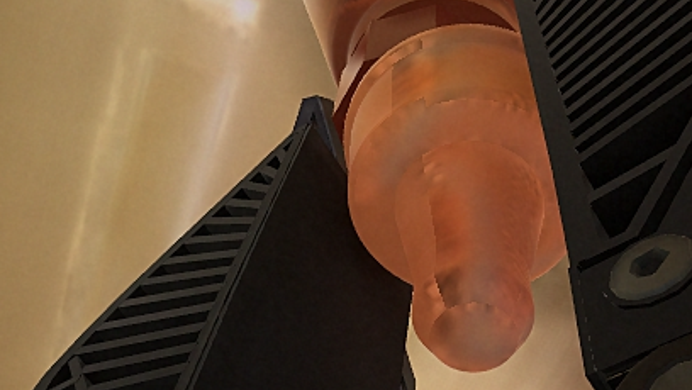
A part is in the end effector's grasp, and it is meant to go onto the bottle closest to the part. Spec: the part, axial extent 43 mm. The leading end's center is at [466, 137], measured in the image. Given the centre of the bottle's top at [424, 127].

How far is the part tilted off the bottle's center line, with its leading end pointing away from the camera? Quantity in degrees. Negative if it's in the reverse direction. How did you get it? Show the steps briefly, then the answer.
If it were straight, the part would be seen about 29° from end-on
It's seen about 27° from end-on
Its rear end leans 29 - 27 = 2° towards the camera, so its leading end points away from the camera
Answer: 2
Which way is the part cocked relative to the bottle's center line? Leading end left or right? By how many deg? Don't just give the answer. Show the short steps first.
Leading end at [466, 137]
30 mm back along its center line: [474, 267]
If it were straight, that would be at [472, 274]
The difference has a component of 1.3 px right
At about 9.56 px/mm, that's 1.3 / 9.56 = 0.1 mm
Its rear end leans asin(0.1 / 30) = 0° that way
Answer: 0°
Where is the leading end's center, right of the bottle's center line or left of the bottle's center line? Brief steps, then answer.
Leading end at [466, 137], bottle at [424, 127]
Gap along the axis ≈ 2.8 mm
Pushed straight on, it lands at [466, 127]
Its miss has a component of 42.3 px right
Scale that way ≈ 7.38 px/mm
Offset = 42.3 / 7.38 = 5.7 mm
Answer: right
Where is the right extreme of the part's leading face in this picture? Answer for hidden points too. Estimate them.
[589, 136]
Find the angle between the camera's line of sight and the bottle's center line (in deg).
28°
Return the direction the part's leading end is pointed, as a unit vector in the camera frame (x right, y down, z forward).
[0.04, -0.47, 0.88]
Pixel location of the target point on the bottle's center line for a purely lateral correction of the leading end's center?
[423, 137]
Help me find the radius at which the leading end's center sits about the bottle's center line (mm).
5.7 mm
